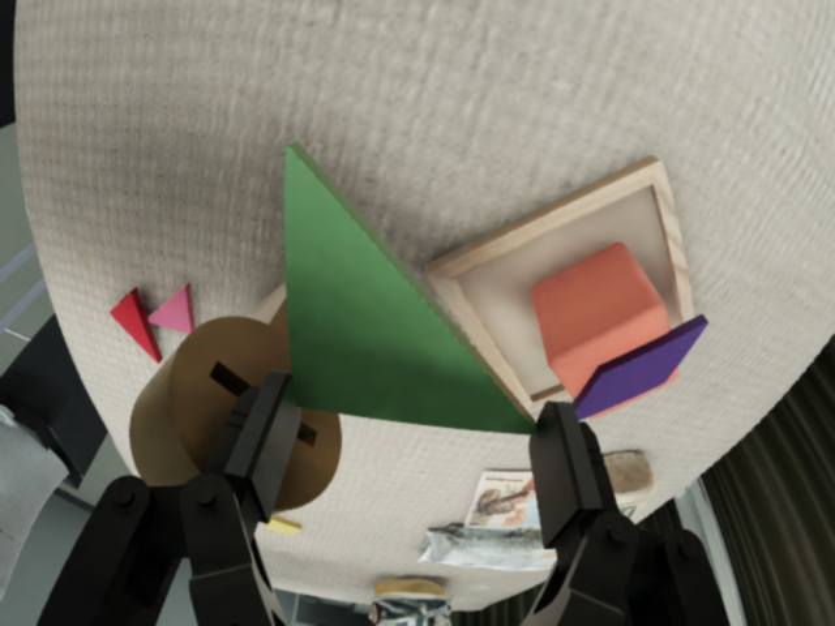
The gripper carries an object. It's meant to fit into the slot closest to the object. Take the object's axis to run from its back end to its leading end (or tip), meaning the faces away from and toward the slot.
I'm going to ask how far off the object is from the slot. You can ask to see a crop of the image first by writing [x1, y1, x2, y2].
[90, 196, 520, 626]
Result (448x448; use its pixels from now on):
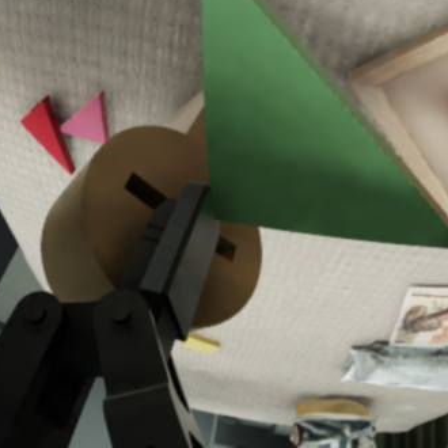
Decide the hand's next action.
Tilt the object's back end 3° closer to the camera, pivoting on its leading end. Roll it 4° counterclockwise, as seen from its back end. Move the object 3 mm up in the image and 3 mm farther from the camera. Then slide it straight in.
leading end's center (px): (215, 212)
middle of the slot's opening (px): (183, 219)
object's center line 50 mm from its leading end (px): (360, 124)
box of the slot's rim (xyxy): [123, 171, 236, 262]
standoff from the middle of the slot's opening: 17 mm
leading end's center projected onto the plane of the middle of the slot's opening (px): (183, 231)
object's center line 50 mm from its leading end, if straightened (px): (356, 126)
